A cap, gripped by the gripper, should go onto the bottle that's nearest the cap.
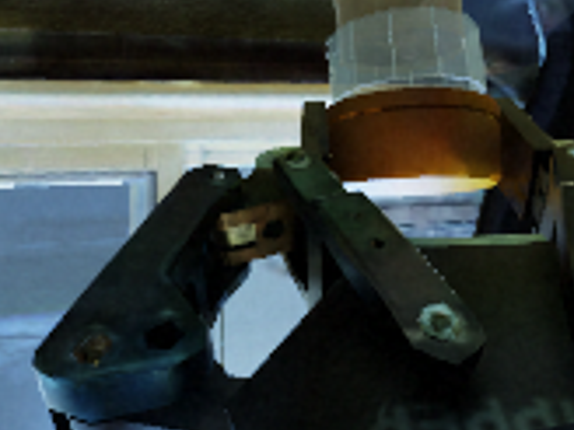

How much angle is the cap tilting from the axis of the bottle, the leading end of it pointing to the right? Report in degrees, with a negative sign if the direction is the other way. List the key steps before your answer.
Leading end at (407, 112)
20 mm back along its center line: (410, 176)
If it were straight, that would be at (414, 176)
The difference has a component of 3.5 px to the left
At about 3.34 px/mm, that's 3.5 / 3.34 = 1.0 mm
Its tail end leans asin(1.0 / 20) = 3° that way, so its leading end points to the right
Answer: 3
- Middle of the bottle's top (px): (406, 101)
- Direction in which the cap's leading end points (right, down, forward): [-0.02, -0.98, 0.20]
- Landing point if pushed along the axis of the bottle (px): (406, 101)
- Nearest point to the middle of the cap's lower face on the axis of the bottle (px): (407, 112)
